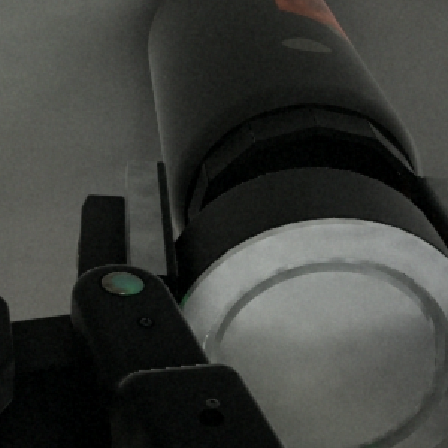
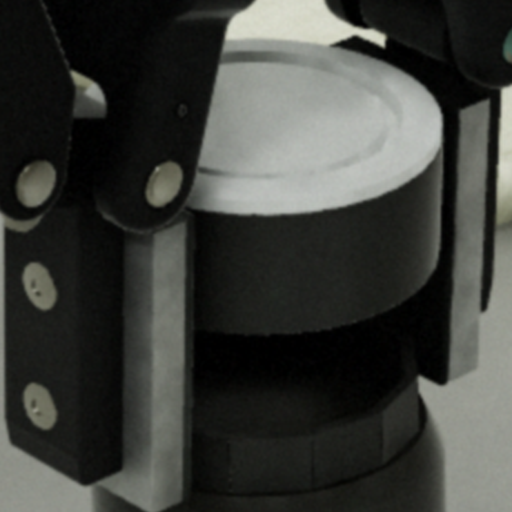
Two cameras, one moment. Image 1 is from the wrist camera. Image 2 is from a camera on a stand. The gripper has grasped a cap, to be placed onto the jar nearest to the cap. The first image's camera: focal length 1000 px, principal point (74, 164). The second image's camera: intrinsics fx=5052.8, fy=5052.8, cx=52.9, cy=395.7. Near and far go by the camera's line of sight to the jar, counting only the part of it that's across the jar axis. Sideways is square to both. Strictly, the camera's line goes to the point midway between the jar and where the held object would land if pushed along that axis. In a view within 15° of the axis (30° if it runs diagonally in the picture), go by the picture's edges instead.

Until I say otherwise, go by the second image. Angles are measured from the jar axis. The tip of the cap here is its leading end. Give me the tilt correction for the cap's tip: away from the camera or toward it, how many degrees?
Toward the camera, 2°
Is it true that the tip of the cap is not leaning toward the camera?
Yes
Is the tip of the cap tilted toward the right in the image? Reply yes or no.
no
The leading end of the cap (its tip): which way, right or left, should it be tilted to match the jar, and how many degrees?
Right, 3°
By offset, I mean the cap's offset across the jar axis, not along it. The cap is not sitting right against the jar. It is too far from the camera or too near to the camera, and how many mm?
Too far from the camera, by 4 mm.
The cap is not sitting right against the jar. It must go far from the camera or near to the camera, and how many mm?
Near to the camera, by 4 mm.
